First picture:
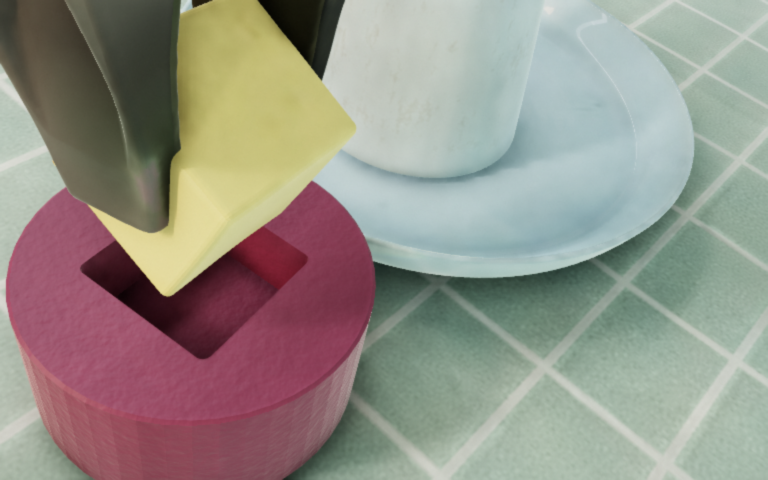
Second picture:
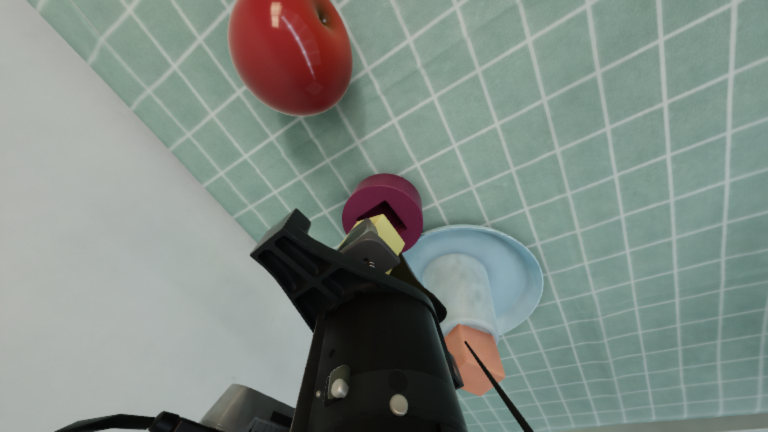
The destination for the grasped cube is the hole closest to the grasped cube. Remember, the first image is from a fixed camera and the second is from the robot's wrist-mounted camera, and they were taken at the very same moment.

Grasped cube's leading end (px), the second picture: (380, 232)
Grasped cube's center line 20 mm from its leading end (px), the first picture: (208, 137)
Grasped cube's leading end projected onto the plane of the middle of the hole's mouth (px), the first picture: (180, 260)
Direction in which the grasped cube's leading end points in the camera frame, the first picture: [-0.49, 0.39, 0.78]
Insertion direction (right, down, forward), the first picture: [-0.17, 0.67, 0.72]
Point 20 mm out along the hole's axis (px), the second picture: (378, 234)
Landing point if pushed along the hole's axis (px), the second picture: (383, 220)
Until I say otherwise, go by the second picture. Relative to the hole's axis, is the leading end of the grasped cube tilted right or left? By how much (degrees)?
Right, 16.1 degrees
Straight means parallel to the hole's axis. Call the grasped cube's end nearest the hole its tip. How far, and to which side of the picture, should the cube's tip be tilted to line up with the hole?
16.1° to the left
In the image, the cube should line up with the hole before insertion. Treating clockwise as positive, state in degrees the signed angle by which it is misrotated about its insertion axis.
+3.2°
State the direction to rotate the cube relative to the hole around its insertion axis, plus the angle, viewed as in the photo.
counterclockwise, 3.2°
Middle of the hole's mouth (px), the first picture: (200, 264)
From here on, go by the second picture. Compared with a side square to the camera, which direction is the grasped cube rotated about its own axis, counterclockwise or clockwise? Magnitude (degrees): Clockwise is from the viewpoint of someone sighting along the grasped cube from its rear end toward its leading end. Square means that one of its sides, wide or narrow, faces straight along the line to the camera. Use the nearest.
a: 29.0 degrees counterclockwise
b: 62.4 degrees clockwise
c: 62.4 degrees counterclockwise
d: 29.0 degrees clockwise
d
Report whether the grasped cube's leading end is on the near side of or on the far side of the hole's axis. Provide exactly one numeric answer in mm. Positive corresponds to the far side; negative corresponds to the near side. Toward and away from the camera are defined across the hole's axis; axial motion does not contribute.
-4.5
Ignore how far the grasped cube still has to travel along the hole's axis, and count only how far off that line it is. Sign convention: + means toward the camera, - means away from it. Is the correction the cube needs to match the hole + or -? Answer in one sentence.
The correction is -.
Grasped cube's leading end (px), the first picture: (177, 186)
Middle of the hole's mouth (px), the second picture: (381, 223)
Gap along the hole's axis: 22.7 mm
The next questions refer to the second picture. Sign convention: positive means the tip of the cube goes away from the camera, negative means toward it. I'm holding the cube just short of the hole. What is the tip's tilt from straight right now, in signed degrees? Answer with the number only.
-19.4
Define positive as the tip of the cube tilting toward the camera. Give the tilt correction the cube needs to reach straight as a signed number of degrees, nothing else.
-19.4
